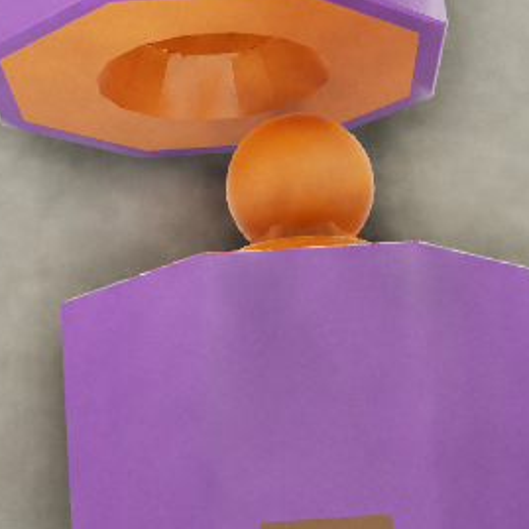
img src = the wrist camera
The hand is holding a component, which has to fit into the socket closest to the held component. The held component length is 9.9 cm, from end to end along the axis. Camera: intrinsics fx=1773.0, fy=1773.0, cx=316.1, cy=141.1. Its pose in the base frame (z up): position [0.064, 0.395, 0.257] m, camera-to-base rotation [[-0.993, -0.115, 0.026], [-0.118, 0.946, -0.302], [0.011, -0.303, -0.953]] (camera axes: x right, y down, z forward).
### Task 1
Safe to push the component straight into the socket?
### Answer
No. Shift the component 0.006 m left and 0.002 m toward the camera. Then push it straight in.

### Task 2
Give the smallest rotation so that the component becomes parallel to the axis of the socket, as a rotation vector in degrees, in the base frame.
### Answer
[-1, 0, 1]

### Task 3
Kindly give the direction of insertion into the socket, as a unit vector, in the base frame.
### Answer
[0.19, -0.98, -0.02]

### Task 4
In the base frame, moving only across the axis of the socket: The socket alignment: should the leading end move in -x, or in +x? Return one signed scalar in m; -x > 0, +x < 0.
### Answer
-0.006

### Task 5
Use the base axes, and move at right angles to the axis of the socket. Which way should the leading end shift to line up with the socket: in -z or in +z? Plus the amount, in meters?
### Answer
+z, 0.002 m

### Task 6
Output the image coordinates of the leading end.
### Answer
(295, 118)

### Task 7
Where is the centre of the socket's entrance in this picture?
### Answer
(214, 77)

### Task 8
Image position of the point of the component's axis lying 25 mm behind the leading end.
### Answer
(316, 449)

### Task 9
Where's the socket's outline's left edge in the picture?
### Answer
(101, 84)

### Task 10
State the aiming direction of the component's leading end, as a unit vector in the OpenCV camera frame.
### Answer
[-0.06, -0.94, 0.33]

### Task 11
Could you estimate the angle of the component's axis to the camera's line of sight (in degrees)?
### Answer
70°

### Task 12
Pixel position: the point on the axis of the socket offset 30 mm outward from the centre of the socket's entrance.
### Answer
(237, 482)

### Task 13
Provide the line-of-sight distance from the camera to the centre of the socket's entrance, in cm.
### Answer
13.2 cm

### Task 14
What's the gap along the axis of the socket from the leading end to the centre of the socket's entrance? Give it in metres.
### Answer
0.003 m

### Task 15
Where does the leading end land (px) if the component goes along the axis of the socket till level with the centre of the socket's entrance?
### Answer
(293, 82)

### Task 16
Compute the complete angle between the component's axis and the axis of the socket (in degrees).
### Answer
1°
